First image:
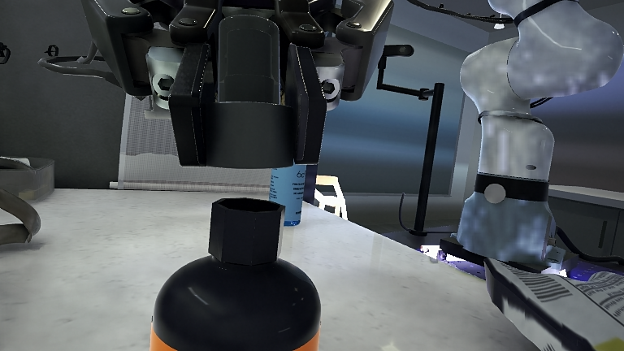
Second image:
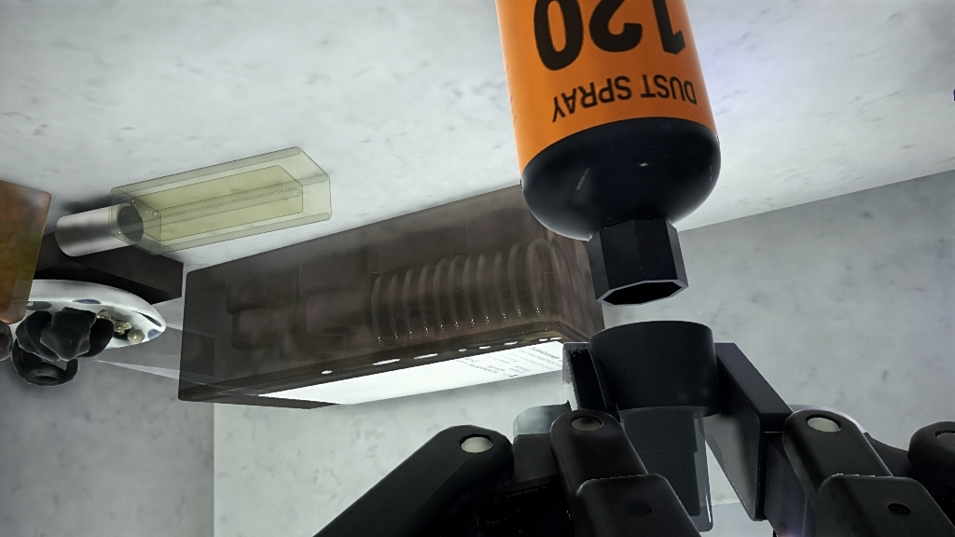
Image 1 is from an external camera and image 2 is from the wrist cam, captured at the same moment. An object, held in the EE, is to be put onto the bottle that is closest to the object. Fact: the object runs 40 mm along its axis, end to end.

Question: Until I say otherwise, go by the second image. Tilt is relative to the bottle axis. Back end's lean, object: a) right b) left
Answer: b
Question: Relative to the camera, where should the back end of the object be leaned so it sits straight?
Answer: Away from the camera
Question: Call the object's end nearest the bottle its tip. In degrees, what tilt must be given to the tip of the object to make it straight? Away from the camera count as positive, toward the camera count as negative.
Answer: -2°
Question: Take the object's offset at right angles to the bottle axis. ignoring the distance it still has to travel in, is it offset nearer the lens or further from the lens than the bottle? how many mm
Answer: nearer the lens, 5 mm
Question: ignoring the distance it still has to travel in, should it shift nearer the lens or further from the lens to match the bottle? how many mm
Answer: further from the lens, 5 mm
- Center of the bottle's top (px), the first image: (249, 204)
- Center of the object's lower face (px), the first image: (249, 165)
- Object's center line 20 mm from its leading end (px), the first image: (249, 96)
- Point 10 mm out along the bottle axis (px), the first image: (252, 169)
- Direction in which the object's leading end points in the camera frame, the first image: [-0.02, 1.00, 0.10]
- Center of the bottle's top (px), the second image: (641, 293)
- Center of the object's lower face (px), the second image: (649, 335)
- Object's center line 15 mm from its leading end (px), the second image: (657, 404)
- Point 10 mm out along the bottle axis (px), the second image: (649, 336)
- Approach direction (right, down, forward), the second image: [-0.11, -0.94, 0.32]
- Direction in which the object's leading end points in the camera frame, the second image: [-0.02, -0.94, 0.34]
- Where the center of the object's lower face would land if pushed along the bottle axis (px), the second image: (640, 288)
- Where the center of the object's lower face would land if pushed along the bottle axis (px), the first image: (246, 201)
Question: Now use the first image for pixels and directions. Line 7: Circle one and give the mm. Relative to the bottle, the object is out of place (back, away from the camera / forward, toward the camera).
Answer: Back, away from the camera, 5 mm
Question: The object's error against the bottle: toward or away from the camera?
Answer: Away
